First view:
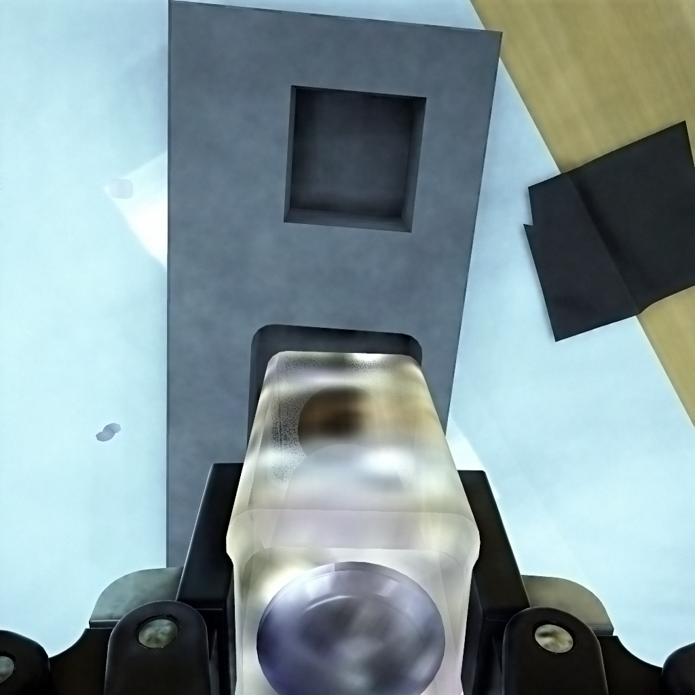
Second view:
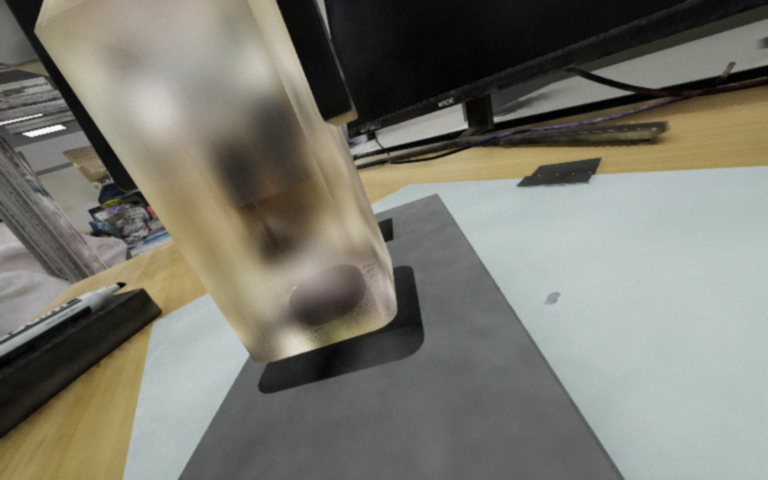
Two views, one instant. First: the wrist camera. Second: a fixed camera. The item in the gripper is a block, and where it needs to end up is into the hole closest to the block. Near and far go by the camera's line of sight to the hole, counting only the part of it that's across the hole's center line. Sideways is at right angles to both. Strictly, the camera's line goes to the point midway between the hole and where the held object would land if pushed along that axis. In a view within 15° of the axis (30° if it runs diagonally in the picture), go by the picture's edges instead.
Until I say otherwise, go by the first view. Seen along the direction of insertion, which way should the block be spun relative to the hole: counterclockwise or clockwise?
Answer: It should be spun clockwise.
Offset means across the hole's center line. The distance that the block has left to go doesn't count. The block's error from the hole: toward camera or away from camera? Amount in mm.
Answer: Away from camera, 1.8 mm.
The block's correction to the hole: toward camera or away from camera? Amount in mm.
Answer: Toward camera, 1.8 mm.
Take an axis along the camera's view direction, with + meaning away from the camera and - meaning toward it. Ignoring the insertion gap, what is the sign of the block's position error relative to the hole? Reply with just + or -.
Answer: +
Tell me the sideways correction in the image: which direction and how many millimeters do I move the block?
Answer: Left, 2.4 mm
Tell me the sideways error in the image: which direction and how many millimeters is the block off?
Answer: Right, 2.4 mm
